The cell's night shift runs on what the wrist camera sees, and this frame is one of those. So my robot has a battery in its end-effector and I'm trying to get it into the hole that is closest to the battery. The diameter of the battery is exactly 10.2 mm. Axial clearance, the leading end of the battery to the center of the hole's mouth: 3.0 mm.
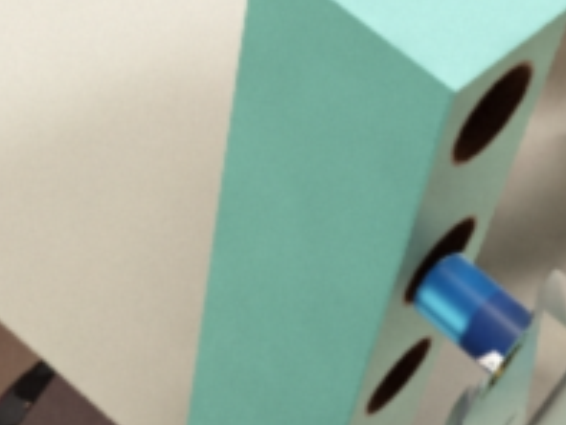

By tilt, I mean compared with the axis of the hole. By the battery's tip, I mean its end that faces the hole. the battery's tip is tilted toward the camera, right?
no

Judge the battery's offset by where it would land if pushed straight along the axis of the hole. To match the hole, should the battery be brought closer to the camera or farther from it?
Farther

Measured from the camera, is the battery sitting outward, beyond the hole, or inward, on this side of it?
Inward

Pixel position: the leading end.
[435, 279]

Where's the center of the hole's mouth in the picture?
[440, 260]

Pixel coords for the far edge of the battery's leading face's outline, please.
[444, 286]

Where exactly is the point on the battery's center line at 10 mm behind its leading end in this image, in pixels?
[487, 322]

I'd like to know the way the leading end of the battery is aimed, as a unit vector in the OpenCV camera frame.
[-0.75, -0.56, 0.35]

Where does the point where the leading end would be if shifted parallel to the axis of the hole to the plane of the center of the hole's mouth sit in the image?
[419, 266]

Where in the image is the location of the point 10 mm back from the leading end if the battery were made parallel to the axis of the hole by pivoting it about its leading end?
[488, 322]
